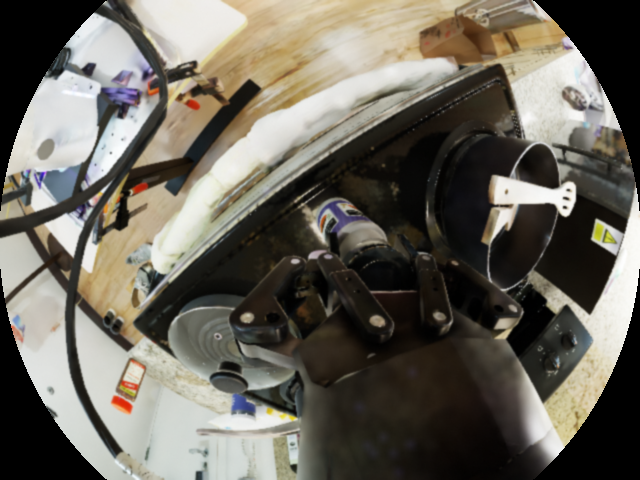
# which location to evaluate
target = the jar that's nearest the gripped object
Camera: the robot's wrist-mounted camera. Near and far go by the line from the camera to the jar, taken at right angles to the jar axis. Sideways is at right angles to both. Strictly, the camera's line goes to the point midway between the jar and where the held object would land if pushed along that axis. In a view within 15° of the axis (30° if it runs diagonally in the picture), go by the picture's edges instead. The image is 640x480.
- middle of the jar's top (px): [370, 262]
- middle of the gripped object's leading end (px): [371, 274]
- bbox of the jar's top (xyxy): [345, 237, 393, 284]
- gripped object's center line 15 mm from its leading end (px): [377, 281]
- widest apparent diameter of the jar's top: 53 px
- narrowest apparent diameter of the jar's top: 41 px
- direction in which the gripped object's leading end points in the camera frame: [0.00, -0.15, 0.99]
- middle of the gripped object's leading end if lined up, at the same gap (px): [378, 273]
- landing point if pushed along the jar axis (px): [363, 262]
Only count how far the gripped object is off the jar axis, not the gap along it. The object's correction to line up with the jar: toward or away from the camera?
Away
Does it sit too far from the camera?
No.
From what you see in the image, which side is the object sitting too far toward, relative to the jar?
The left
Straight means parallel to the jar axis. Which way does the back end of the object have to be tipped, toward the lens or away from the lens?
Away from the lens
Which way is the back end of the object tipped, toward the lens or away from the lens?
Toward the lens
